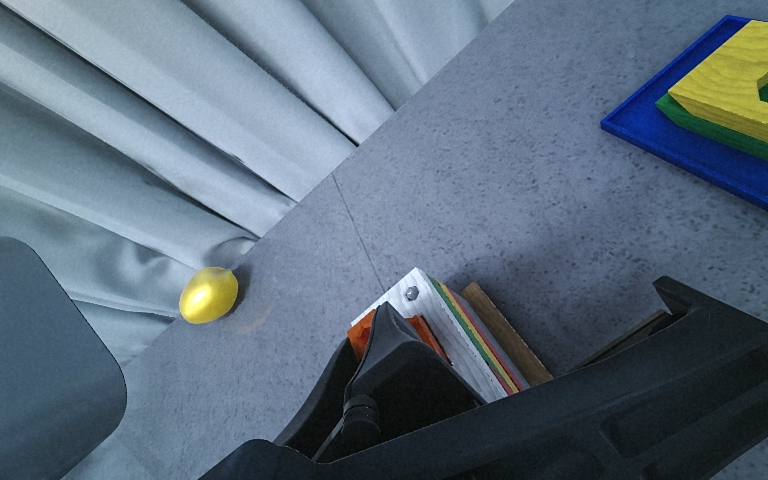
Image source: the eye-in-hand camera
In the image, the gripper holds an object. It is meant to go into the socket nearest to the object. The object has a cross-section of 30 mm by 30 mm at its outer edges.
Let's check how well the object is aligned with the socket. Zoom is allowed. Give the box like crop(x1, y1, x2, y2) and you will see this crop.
crop(330, 270, 480, 420)
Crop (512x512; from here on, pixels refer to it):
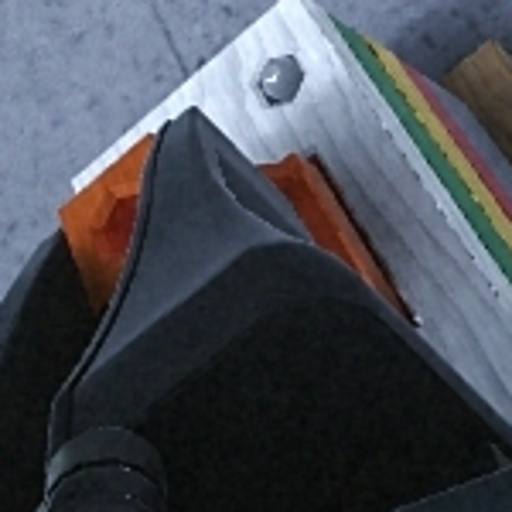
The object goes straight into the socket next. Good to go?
No. Swing the object's rear end 7° toward the bottom of the picture and 3° nearer to the camera, pivoting on its leading end. Roll it 2° clockwise, as seen from its rear end. Shift the object 0.0017 m toward the top of the picture and 0.0036 m further from the camera. Then slide it straight in.
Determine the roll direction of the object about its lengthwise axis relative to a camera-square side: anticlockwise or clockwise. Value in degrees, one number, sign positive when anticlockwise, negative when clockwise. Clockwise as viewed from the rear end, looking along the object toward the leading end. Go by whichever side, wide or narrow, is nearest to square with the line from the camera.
-32
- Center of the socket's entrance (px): (285, 289)
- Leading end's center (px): (287, 302)
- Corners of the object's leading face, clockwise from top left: (178, 281), (317, 166), (415, 327), (254, 455)
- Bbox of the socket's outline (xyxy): [171, 146, 418, 445]
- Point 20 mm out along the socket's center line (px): (215, 271)
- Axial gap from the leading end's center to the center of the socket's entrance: 0.0046 m
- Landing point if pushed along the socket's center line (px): (302, 306)
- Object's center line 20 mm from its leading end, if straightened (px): (215, 285)
